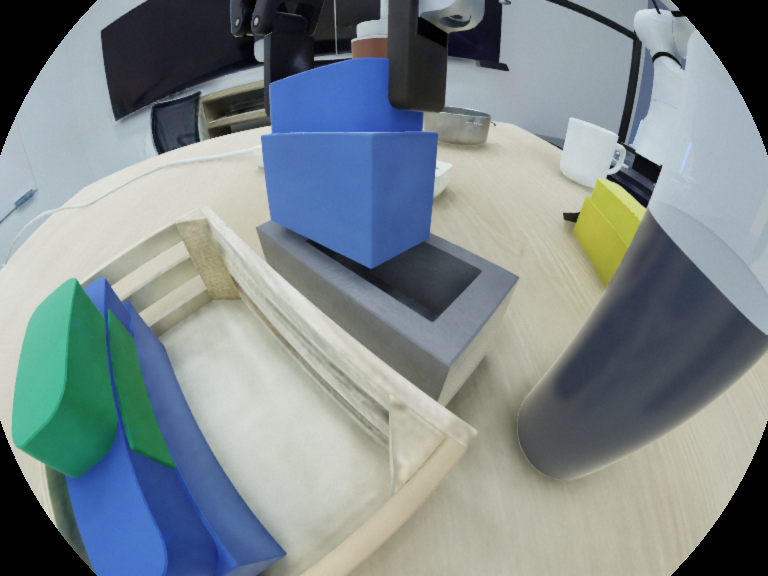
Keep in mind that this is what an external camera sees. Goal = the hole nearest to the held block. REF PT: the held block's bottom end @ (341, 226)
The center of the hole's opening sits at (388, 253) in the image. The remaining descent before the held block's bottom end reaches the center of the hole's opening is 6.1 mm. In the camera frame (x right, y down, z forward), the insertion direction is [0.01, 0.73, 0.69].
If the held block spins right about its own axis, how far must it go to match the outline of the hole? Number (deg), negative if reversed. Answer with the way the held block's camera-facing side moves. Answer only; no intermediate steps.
-1
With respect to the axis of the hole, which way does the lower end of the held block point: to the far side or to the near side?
Near side
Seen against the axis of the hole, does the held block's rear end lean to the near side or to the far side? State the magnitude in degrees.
8 deg to the far side
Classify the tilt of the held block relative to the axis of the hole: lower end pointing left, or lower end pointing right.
Left
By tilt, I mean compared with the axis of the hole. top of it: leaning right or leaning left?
right
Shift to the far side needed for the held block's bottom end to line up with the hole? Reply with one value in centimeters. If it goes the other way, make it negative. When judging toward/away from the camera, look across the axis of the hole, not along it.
-1.2
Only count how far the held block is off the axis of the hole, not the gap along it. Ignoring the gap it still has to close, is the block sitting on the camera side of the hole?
No
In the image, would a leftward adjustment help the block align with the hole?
No
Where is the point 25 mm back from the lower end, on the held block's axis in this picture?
(338, 163)
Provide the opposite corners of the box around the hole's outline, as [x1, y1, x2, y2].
[305, 212, 483, 322]
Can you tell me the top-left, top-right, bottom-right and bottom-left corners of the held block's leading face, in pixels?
(270, 220), (324, 202), (430, 237), (371, 269)
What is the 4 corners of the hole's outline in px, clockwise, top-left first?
(305, 241), (360, 212), (483, 270), (432, 322)
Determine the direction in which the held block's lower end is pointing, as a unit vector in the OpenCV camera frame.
[-0.02, 0.82, 0.57]
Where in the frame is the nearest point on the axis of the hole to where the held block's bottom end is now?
(388, 240)
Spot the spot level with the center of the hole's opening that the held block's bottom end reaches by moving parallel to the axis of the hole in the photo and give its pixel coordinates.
(342, 239)
